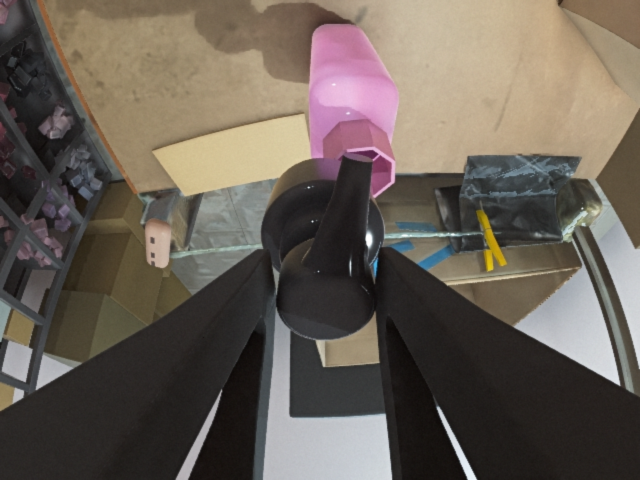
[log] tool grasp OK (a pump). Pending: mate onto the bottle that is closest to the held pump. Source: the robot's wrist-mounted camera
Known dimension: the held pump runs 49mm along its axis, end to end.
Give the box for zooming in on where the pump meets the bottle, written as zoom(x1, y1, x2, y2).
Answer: zoom(110, 10, 470, 370)
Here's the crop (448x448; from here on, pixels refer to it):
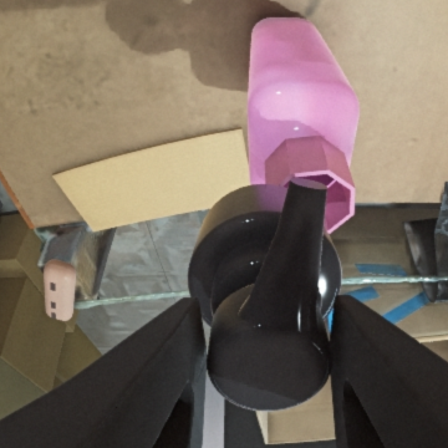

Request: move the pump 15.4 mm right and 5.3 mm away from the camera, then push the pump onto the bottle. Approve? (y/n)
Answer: No. Swing the pump's back end 3° left and 24° away from the camera, pivoting on its leading end. Then make that move, and guide it straight on.

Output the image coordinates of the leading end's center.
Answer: (262, 246)

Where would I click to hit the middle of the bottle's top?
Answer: (311, 206)

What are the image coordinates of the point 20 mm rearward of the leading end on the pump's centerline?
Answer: (265, 283)

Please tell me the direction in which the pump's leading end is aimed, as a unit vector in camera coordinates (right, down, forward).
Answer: [-0.02, -0.51, 0.86]

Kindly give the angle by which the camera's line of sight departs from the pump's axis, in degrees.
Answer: 25°

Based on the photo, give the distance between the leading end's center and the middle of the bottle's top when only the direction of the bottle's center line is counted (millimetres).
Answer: 19.8 mm

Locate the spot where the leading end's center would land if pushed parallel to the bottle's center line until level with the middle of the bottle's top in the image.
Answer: (261, 198)

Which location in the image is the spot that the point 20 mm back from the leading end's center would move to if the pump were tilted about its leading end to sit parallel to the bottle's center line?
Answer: (264, 308)
